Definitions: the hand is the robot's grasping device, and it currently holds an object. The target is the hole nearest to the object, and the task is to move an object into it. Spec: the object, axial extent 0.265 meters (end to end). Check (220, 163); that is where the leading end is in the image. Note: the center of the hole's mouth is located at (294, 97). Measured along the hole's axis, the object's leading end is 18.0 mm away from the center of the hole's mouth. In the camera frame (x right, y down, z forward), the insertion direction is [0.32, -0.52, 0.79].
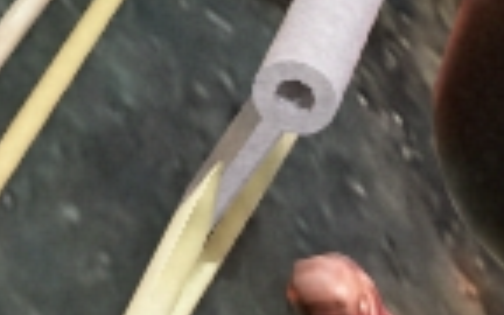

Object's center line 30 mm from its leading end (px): (161, 287)
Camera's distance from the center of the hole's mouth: 27.9 cm
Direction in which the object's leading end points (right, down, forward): [0.30, -0.47, 0.83]
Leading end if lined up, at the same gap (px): (262, 170)
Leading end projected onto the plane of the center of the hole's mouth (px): (254, 91)
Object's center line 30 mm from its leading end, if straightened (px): (154, 300)
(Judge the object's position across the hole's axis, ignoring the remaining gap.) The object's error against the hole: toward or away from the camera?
Away
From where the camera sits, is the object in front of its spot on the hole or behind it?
behind
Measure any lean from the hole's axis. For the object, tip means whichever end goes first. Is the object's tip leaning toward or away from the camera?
It's leaning away from the camera.
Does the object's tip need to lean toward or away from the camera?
It needs to lean toward the camera.
